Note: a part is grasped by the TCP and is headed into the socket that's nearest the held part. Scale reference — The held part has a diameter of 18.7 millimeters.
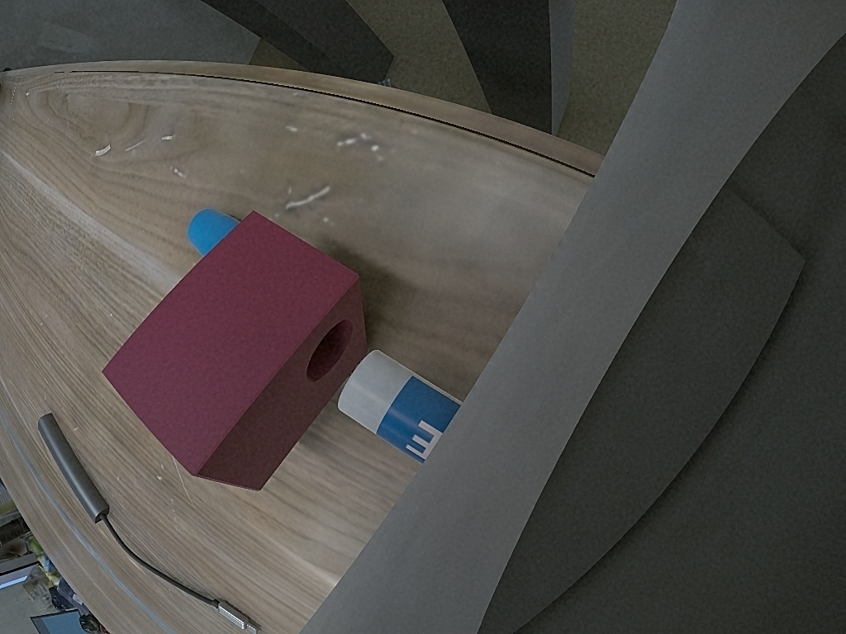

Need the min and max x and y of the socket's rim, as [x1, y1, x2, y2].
[306, 319, 353, 381]
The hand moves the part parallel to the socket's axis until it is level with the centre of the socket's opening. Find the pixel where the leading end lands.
(320, 353)
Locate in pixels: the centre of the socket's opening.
(330, 351)
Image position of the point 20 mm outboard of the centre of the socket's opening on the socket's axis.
(388, 390)
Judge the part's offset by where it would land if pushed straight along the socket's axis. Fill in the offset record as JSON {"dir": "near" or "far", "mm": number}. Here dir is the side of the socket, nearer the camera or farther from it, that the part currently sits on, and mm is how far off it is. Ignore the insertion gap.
{"dir": "near", "mm": 5.5}
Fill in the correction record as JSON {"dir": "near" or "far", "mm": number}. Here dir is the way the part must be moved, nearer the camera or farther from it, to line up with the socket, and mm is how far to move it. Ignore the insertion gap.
{"dir": "far", "mm": 5.5}
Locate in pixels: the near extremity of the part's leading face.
(350, 374)
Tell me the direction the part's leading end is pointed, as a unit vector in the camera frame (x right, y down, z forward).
[-0.85, -0.51, 0.17]
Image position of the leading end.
(357, 379)
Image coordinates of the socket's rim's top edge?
(351, 320)
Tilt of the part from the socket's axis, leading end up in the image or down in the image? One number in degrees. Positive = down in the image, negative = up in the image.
+1.0
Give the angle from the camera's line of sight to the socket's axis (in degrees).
70.4
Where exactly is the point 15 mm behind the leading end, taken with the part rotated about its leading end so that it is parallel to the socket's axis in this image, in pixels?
(405, 411)
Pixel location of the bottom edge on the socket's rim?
(309, 381)
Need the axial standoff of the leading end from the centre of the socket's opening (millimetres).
12.5
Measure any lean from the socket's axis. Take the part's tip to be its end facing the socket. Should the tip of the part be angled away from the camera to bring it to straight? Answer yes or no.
yes
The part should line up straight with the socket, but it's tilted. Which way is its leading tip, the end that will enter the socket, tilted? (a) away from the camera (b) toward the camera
b
